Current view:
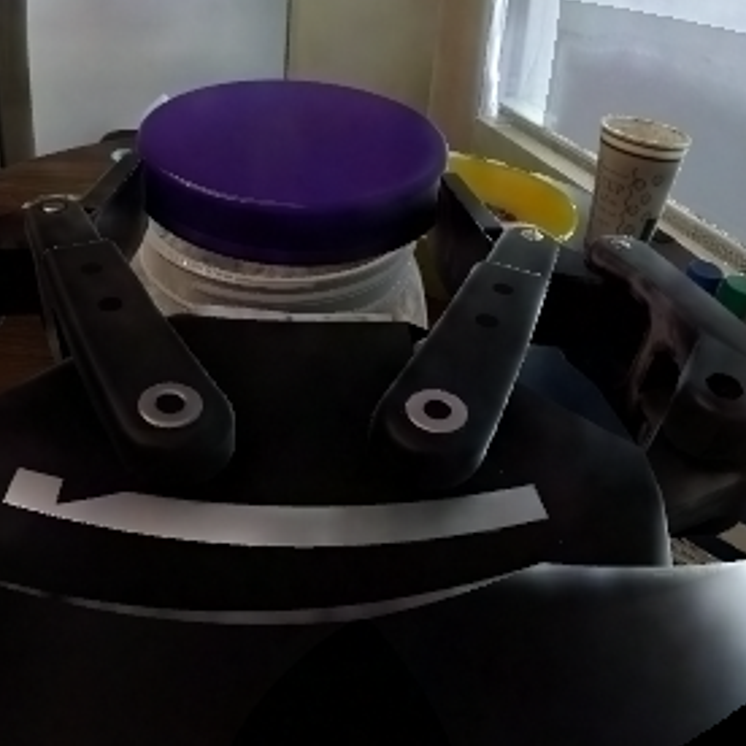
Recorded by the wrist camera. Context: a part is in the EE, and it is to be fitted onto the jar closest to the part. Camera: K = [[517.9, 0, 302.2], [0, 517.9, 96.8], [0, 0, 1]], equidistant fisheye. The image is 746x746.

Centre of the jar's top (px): [279, 202]
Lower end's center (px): [291, 170]
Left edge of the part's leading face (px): [139, 159]
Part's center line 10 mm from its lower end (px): [293, 140]
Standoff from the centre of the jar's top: 12.3 mm
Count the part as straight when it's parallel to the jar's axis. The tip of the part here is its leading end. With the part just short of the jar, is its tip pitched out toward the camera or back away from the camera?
Back away from the camera
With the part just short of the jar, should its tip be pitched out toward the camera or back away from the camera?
Out toward the camera
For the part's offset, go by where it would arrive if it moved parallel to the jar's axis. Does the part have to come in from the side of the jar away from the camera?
No
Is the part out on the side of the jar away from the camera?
No
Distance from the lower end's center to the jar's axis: 4.4 mm
